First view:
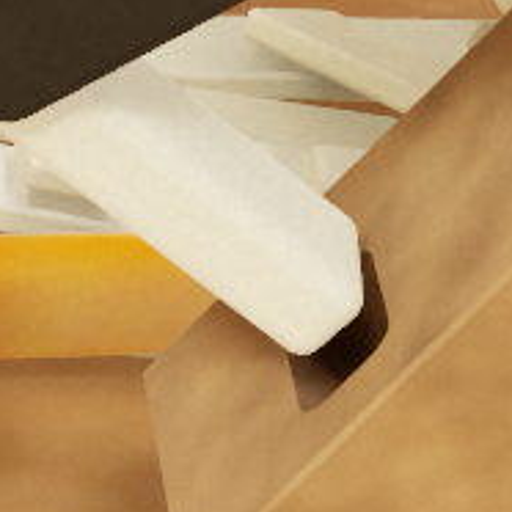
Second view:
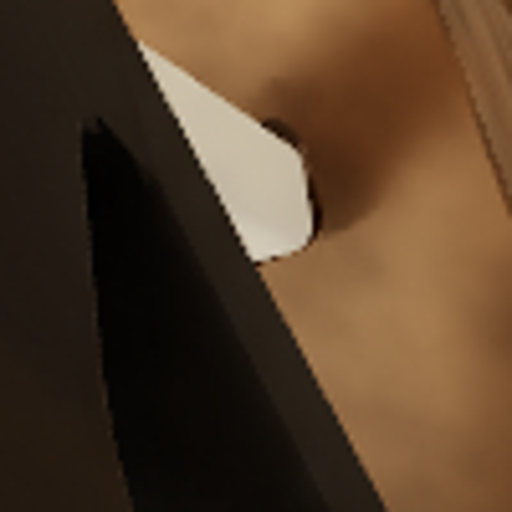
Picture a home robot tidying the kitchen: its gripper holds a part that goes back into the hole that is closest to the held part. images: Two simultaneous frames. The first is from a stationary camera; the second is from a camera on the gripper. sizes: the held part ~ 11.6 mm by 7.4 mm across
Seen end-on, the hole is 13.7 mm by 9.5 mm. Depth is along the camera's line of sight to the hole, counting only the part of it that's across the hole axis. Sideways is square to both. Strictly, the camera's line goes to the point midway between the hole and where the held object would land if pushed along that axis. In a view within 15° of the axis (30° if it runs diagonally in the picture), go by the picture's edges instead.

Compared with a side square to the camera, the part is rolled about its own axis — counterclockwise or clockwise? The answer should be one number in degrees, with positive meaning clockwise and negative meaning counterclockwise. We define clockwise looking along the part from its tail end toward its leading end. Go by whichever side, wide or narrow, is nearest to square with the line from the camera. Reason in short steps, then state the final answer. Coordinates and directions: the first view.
Across its leading end, its midline runs from (300, 326) to (370, 265)
Square to the camera, that would run from (304, 335) to (365, 256)
So it's rolled about 25° clockwise
Answer: 25

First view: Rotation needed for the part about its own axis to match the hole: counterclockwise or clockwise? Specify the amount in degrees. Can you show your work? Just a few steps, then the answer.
Across its leading end, its midline runs from (300, 326) to (370, 265)
Matched to the hole, that would run from (301, 329) to (369, 262)
So it's rolled about 6° clockwise
Answer: 6° counterclockwise
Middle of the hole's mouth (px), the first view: (335, 330)
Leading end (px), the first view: (335, 296)
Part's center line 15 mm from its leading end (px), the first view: (187, 182)
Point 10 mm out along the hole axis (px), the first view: (236, 256)
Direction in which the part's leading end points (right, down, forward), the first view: [0.69, 0.58, 0.44]
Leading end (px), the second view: (233, 217)
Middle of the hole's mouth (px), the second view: (218, 207)
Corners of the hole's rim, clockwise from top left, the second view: (117, 178), (292, 108), (331, 240), (145, 305)
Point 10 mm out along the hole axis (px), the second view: (148, 165)
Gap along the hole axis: 1.4 mm
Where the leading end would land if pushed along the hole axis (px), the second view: (242, 223)
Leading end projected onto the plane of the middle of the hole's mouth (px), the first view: (348, 306)
